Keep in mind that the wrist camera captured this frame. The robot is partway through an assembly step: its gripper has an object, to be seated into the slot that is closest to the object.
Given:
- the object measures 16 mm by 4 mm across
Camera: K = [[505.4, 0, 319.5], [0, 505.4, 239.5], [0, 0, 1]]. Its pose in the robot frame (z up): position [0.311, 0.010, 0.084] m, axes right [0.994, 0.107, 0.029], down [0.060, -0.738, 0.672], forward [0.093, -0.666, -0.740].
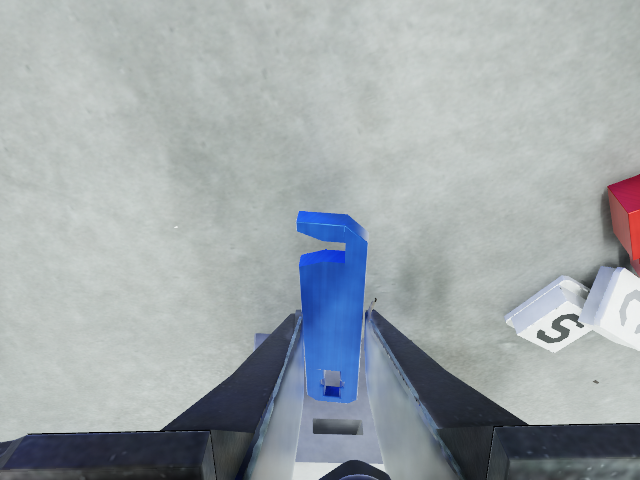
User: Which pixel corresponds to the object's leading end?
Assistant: (332, 396)

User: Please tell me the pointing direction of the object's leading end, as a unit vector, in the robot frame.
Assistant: [0.12, -0.99, -0.03]

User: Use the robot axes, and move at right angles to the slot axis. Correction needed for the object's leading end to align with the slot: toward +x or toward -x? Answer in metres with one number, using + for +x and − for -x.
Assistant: +0.0043

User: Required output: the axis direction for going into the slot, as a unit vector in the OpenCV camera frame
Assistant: [-0.11, 0.74, 0.67]

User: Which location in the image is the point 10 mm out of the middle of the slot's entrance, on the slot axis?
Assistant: (341, 412)

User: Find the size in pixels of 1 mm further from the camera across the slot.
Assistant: 2.7

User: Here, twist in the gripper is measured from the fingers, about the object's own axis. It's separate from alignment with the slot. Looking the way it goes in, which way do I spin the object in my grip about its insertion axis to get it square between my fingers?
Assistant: Counterclockwise

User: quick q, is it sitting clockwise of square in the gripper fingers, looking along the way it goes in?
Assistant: yes

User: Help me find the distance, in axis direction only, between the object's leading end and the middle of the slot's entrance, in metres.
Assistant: 0.0194 m

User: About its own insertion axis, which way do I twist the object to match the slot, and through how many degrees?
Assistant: Counterclockwise, through 9 degrees.

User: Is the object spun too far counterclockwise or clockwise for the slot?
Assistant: Clockwise

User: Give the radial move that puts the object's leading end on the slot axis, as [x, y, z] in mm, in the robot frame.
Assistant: [4.3, 0.0, 0.1]

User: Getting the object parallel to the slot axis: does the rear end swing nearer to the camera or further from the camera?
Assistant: further

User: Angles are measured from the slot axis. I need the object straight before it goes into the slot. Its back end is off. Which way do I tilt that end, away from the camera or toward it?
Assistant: Away from the camera.

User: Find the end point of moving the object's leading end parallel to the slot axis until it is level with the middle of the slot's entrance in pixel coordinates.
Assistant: (325, 426)

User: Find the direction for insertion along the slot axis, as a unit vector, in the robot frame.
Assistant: [0.00, -1.00, 0.00]

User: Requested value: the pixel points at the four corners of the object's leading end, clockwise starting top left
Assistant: (313, 389), (352, 393), (352, 404), (311, 400)

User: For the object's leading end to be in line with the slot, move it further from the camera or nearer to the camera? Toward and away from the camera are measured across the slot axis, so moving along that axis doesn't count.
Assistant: further

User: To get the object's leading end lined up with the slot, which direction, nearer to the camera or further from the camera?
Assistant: further

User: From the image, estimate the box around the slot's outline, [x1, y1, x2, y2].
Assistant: [312, 418, 363, 435]

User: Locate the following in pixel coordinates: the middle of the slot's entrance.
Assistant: (337, 426)

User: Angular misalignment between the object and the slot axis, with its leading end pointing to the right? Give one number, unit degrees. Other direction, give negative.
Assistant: +6

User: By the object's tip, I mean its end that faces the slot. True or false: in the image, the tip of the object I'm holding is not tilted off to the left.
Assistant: True

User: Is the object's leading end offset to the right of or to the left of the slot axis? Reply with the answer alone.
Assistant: left

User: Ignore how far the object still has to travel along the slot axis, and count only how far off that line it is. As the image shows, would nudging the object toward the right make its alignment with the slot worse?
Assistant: No

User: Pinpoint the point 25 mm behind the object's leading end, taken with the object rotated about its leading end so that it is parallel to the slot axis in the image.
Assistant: (343, 351)

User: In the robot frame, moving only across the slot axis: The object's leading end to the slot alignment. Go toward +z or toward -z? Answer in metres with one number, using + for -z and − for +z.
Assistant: -0.0001
